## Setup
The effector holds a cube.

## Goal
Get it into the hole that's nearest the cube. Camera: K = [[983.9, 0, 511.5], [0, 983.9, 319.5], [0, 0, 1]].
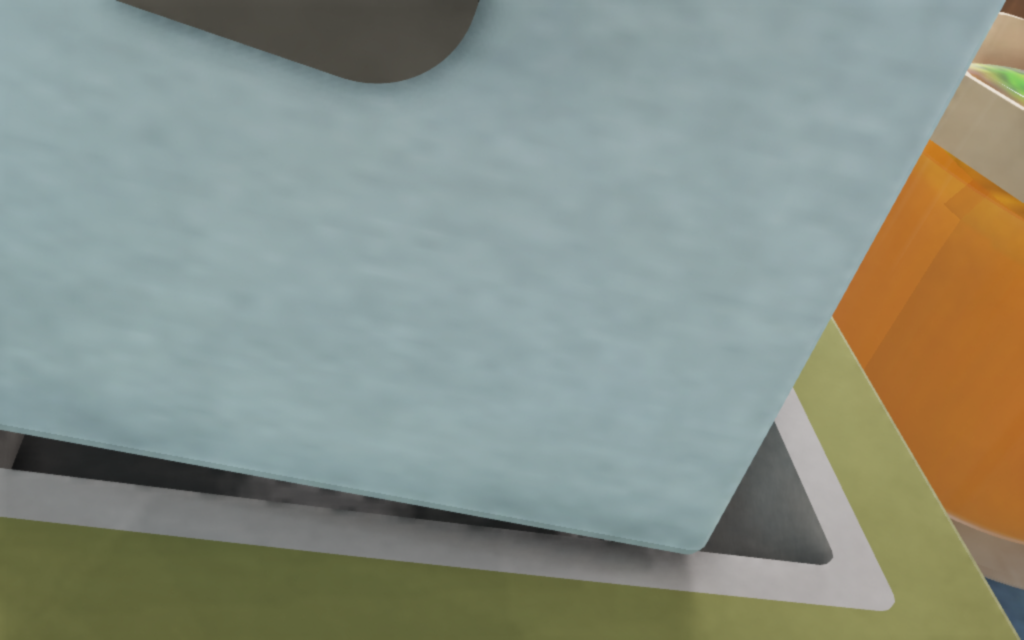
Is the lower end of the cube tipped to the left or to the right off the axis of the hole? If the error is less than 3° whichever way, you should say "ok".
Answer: ok
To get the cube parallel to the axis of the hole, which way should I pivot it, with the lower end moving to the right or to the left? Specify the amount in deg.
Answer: Left, 1°
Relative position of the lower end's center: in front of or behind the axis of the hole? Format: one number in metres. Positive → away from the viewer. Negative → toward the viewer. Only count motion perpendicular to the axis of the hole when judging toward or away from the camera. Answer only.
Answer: -0.0021
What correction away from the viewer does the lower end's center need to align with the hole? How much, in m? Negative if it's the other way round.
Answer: 0.0021
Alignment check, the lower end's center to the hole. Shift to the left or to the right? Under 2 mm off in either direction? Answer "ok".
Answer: Right
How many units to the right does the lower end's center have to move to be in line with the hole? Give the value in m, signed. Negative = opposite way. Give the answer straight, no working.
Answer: 0.0102
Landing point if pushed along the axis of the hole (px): [316, 245]
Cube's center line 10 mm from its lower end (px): [334, 147]
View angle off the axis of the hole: 57°
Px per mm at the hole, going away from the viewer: 5.1
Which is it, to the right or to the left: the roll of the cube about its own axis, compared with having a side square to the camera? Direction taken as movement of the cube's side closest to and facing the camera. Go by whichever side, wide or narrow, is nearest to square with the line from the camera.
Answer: Left
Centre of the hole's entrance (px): [414, 257]
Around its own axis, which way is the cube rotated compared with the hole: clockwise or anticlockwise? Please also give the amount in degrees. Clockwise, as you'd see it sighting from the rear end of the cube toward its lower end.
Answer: Clockwise, 5°
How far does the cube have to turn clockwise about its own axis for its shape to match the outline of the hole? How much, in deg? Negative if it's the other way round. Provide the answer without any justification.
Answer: -5
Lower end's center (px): [319, 232]
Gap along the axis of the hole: 0.0016 m
